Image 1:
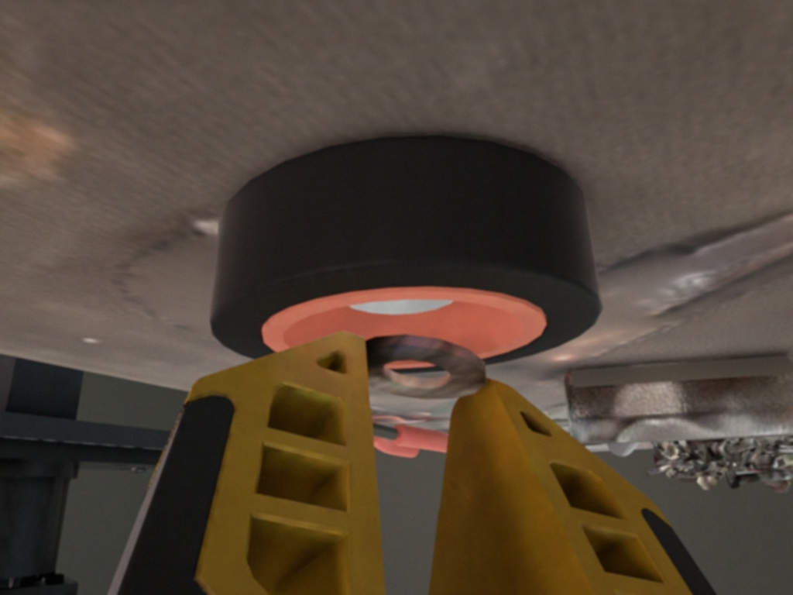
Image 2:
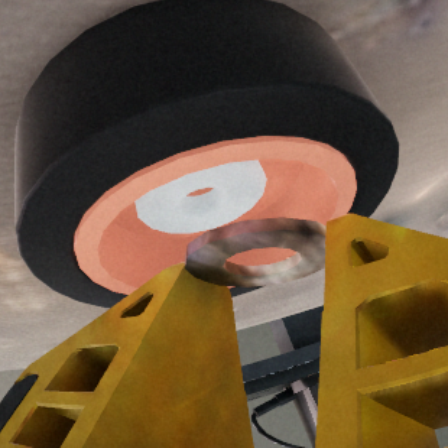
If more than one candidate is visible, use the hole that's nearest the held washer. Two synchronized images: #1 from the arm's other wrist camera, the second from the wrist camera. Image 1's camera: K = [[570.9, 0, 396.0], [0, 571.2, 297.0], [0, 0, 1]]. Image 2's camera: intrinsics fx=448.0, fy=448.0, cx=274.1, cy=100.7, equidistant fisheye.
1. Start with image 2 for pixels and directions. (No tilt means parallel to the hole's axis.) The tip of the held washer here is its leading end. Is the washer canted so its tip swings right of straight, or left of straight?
Right
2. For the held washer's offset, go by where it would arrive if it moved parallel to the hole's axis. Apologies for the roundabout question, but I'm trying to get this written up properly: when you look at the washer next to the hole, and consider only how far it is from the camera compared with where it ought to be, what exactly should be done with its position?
Move it closer to the camera
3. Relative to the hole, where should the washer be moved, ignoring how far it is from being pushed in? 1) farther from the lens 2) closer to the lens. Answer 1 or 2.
2
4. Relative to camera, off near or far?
Far
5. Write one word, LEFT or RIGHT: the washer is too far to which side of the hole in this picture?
RIGHT
